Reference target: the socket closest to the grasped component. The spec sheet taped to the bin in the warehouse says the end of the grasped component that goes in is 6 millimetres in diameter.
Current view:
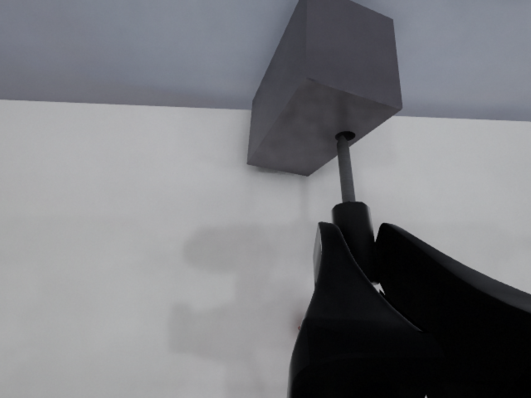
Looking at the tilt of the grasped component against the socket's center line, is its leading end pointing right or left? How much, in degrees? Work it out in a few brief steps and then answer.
Leading end at [341, 136]
50 mm back along its center line: [351, 228]
If it were straight, that would be at [344, 231]
The difference has a component of 7.6 px right
At about 2.3 px/mm, that's 7.6 / 2.3 = 3.3 mm
Its back end leans asin(3.3 / 50) = 4° that way, so its leading end points left
So: left, 4°
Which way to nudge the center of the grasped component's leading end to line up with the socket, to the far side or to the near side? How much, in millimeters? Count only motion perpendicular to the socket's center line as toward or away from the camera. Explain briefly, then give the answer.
Leading end at [341, 136], socket at [345, 136]
Gap along the axis ≈ 0.8 mm
Pushed straight in, it lands at [341, 135]
Its miss has a component of 1.8 px to the near side
Scale that way ≈ 0.99 px/mm
Offset = 1.8 / 0.99 = 1.8 mm
So: far side, 1.8 mm
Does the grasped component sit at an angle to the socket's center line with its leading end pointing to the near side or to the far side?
far side
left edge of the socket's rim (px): [334, 137]
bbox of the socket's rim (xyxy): [334, 131, 355, 141]
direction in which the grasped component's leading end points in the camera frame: [0.03, -0.92, 0.40]
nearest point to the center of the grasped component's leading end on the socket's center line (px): [345, 137]
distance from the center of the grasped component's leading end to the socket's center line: 2.4 mm
